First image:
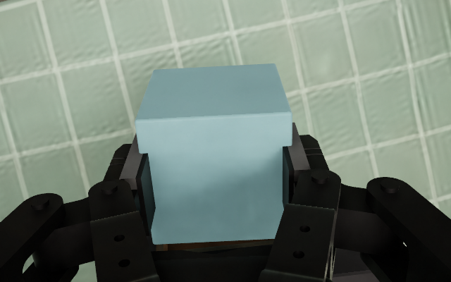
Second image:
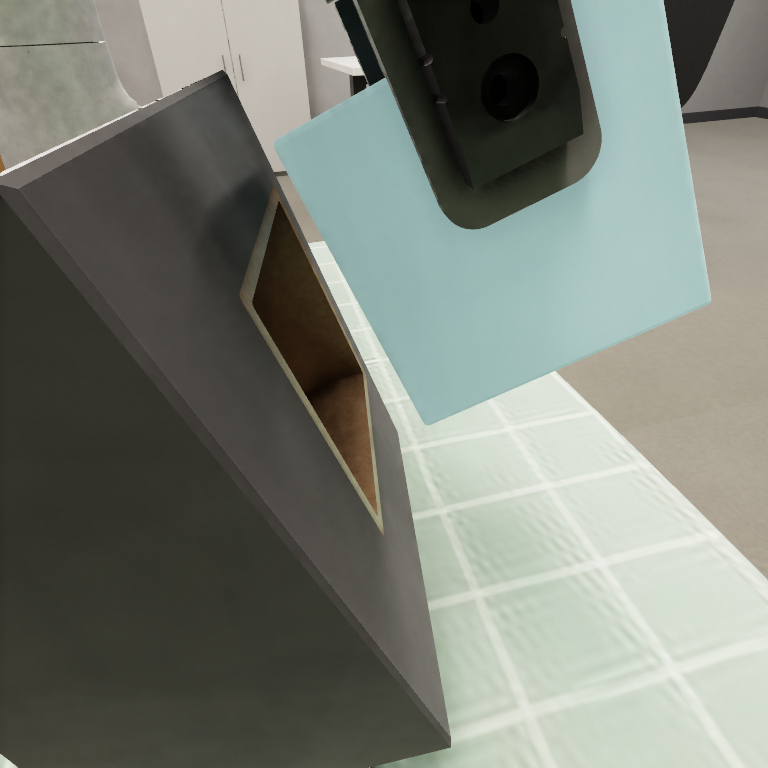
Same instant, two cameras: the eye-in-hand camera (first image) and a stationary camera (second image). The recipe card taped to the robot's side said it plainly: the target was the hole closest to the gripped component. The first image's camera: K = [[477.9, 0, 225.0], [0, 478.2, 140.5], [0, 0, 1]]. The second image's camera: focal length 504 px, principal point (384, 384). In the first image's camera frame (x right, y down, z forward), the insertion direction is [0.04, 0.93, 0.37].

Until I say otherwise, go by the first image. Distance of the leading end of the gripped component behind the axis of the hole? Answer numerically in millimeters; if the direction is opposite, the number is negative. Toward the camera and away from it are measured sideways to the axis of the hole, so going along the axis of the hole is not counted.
-15.6
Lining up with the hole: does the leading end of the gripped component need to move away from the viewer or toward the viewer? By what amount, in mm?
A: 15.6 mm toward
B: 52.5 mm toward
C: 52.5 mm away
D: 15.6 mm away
D
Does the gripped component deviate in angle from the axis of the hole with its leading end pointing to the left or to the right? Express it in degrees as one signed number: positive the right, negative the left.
1
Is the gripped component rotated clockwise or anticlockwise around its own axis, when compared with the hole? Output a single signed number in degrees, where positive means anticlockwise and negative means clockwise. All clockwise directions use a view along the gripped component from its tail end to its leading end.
-7
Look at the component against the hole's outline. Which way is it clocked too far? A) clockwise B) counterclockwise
A
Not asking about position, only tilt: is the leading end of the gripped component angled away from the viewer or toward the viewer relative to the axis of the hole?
away
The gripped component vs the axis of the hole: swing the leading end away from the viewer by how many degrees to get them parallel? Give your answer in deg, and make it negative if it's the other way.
-5
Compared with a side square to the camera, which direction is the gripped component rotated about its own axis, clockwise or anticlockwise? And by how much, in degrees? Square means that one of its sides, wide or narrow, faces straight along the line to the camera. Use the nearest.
clockwise, 2°
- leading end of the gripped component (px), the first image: (221, 202)
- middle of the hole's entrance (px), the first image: (220, 212)
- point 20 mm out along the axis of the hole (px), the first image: (218, 172)
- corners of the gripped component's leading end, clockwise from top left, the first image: (165, 173), (275, 168), (290, 239), (152, 245)
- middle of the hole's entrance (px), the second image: (325, 349)
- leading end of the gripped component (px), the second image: (357, 262)
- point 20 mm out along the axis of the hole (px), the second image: (412, 317)
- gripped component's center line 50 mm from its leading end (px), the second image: (602, 138)
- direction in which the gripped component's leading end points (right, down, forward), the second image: [-0.90, 0.41, 0.17]
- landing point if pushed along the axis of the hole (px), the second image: (294, 286)
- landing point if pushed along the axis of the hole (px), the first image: (222, 230)
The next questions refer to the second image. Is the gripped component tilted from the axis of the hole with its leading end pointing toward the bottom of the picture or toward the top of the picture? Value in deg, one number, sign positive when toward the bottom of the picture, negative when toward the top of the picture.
5
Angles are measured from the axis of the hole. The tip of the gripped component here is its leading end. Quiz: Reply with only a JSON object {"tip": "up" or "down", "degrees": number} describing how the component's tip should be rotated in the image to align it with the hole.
{"tip": "up", "degrees": 5}
